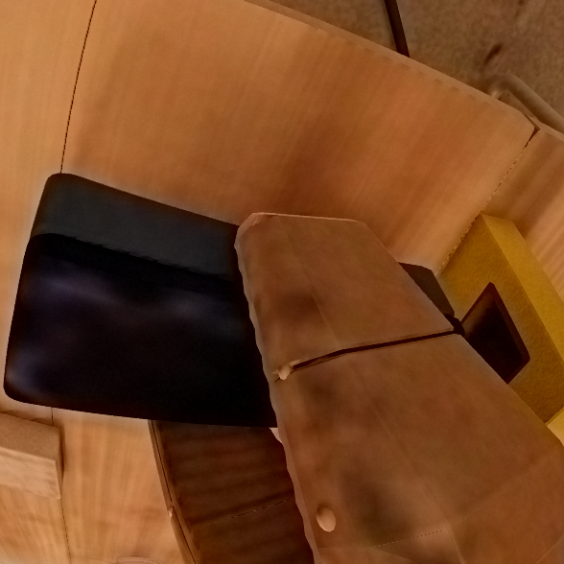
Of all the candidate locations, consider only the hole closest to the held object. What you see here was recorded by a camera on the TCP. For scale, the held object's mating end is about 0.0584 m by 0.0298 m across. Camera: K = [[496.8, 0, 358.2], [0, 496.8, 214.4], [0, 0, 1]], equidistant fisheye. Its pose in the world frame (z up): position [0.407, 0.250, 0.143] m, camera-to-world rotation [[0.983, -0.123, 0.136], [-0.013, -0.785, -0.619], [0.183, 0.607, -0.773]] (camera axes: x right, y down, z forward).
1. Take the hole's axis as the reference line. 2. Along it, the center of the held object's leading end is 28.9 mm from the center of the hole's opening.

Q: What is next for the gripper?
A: Tilt the held object's tail end 12° farther from the camera, pivoting on its leading end. Shift the held object 7.2 mm down in the image and 3.6 mm farther from the camera. Then slide it straight in.
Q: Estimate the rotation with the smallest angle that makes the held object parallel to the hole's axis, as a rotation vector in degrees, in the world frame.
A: [-3, -7, 10]
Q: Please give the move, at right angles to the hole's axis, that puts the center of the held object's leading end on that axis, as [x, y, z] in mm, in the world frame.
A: [-2.8, -6.7, 3.4]
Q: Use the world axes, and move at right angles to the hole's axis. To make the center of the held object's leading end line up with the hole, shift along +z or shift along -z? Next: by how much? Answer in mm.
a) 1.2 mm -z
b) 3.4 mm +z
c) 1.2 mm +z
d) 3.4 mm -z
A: b
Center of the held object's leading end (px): (402, 352)
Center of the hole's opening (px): (461, 375)
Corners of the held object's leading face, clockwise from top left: (433, 269), (470, 335), (373, 427), (350, 364)
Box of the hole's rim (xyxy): [415, 289, 523, 450]
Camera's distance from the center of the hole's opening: 19.7 cm
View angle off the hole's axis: 54°
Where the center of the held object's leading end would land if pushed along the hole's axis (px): (468, 357)
